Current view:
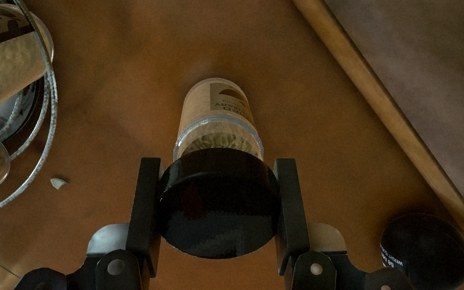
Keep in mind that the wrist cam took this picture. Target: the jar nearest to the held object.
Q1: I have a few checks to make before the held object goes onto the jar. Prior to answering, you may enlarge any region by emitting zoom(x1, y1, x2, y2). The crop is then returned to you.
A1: zoom(50, 40, 290, 280)
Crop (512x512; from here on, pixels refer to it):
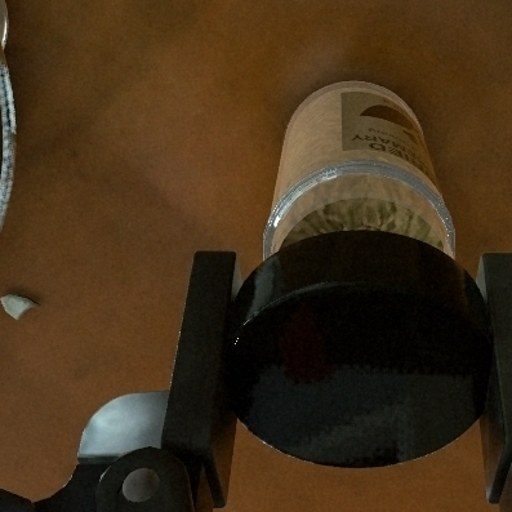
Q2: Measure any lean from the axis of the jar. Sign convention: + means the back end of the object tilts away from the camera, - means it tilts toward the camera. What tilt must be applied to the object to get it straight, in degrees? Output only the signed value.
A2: -12.7
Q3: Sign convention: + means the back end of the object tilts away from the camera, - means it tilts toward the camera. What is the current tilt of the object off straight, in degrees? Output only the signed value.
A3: +12.7
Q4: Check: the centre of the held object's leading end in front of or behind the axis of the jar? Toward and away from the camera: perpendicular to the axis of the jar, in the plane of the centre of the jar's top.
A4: In front
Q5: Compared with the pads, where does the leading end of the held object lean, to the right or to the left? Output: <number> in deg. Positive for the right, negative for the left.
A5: 0.0
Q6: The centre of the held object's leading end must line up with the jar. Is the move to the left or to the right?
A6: Right
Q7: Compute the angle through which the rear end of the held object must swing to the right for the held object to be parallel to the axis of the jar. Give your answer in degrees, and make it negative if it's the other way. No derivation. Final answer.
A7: 2.0
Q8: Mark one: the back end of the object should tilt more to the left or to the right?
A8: right
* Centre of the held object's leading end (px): (359, 330)
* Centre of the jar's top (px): (362, 279)
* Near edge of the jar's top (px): (357, 191)
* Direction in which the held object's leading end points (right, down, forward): [-0.03, -0.60, 0.80]
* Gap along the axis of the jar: 32 mm
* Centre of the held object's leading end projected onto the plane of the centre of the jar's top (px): (355, 249)
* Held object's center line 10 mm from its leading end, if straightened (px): (361, 363)
